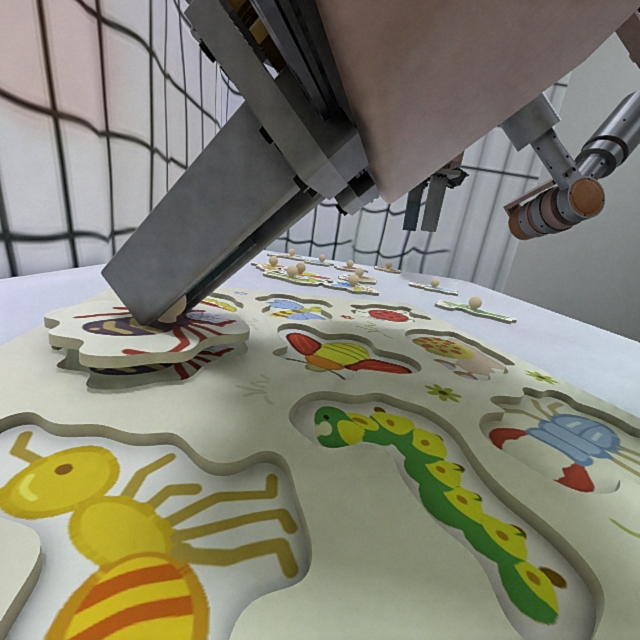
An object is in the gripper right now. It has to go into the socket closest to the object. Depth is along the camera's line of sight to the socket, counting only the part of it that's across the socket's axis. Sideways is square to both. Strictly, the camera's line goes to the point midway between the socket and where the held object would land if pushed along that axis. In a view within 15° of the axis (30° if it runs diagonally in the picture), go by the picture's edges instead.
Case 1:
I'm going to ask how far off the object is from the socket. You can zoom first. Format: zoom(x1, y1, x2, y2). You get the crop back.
zoom(0, 170, 390, 560)
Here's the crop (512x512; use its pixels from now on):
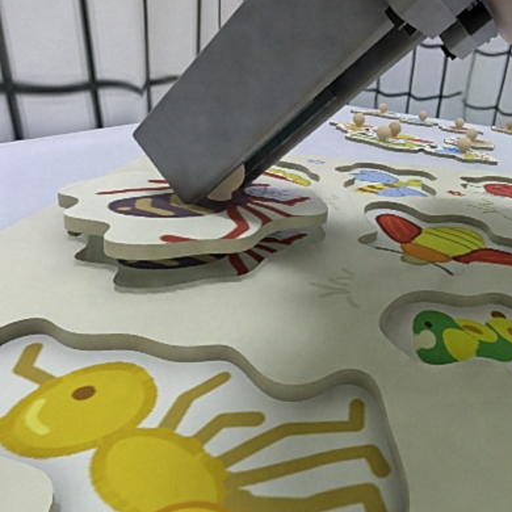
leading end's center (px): (209, 209)
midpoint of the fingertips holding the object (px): (195, 161)
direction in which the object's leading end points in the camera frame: [-0.17, 0.95, 0.26]
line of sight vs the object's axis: 70.2°
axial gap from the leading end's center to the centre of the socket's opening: 7.7 mm
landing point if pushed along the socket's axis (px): (209, 235)

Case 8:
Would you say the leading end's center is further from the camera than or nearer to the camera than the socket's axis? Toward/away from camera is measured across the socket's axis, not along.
nearer

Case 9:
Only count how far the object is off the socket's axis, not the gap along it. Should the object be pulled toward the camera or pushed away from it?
pushed

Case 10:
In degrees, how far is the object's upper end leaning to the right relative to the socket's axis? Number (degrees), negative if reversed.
1.9

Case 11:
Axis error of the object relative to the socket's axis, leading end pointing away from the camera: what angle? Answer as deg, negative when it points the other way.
-0.1
